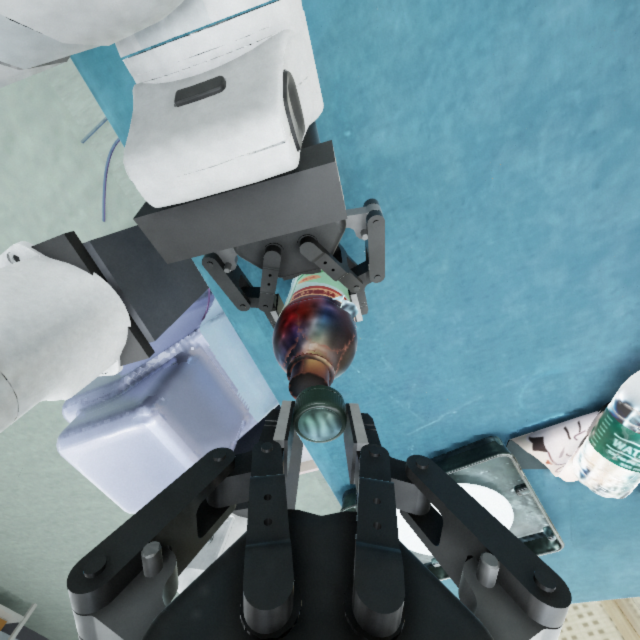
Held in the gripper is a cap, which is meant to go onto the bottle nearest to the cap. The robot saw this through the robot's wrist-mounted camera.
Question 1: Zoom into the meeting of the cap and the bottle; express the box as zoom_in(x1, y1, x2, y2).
zoom_in(270, 350, 380, 460)
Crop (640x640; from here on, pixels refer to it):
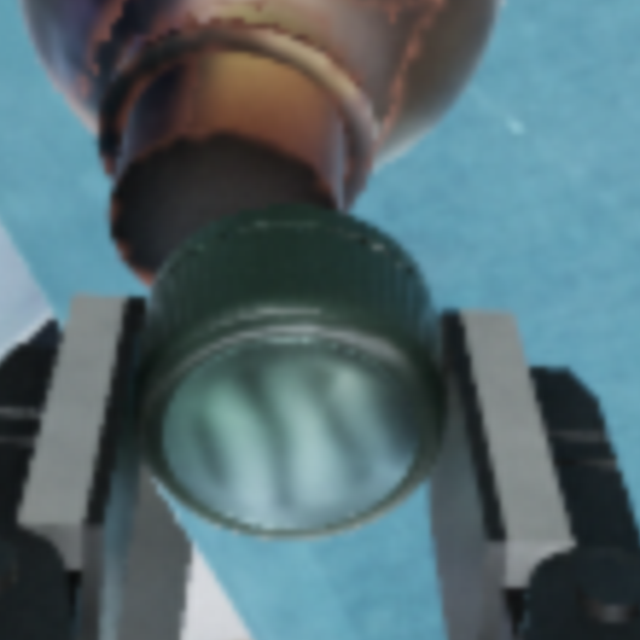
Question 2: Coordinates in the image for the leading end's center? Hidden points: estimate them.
(290, 318)
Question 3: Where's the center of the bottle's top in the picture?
(224, 224)
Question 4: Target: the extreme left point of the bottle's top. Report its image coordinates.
(107, 211)
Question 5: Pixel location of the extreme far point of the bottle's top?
(215, 313)
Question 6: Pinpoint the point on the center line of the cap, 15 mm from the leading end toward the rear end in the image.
(290, 431)
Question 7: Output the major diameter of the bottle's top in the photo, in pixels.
234 px
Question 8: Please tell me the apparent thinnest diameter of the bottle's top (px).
183 px
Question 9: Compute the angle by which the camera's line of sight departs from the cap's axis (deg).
41.6°
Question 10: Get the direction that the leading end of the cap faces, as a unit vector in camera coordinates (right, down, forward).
[0.00, -0.45, 0.89]
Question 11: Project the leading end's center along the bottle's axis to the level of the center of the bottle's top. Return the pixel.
(299, 210)
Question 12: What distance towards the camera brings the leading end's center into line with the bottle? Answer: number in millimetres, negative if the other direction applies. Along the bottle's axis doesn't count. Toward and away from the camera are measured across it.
-2.9
